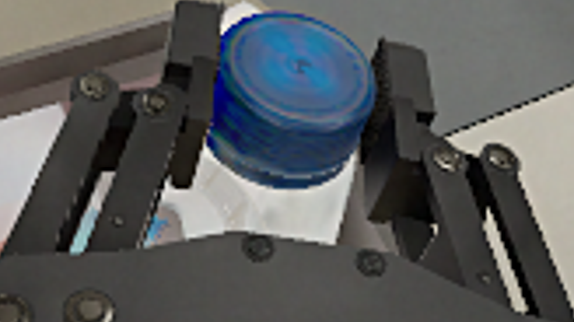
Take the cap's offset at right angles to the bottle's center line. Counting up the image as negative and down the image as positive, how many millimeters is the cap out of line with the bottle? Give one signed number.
-7.3 mm

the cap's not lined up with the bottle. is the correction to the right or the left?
to the left

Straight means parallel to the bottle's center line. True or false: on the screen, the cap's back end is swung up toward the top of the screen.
True
